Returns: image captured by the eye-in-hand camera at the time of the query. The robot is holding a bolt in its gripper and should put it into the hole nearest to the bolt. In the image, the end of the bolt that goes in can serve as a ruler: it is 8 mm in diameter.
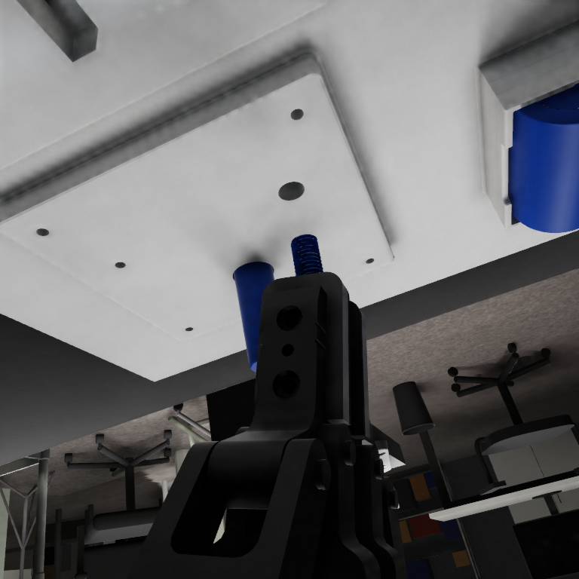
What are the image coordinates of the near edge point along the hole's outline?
(289, 182)
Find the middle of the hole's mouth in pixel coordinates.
(291, 191)
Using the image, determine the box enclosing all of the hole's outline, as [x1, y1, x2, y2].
[278, 182, 304, 200]
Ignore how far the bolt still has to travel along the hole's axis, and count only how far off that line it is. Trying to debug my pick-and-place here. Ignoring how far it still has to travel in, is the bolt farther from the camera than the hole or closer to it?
Closer
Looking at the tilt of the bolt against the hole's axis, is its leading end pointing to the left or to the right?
right
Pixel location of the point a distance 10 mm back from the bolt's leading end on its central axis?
(308, 269)
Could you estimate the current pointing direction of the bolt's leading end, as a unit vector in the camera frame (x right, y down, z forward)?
[-0.13, -0.87, 0.48]
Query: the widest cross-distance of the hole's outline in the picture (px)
26
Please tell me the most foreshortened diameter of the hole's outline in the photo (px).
17
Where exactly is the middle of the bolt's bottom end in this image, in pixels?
(303, 241)
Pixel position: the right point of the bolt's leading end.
(317, 238)
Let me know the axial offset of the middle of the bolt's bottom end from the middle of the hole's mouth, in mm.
26.6
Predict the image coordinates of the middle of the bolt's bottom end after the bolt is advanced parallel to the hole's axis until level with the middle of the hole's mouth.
(286, 175)
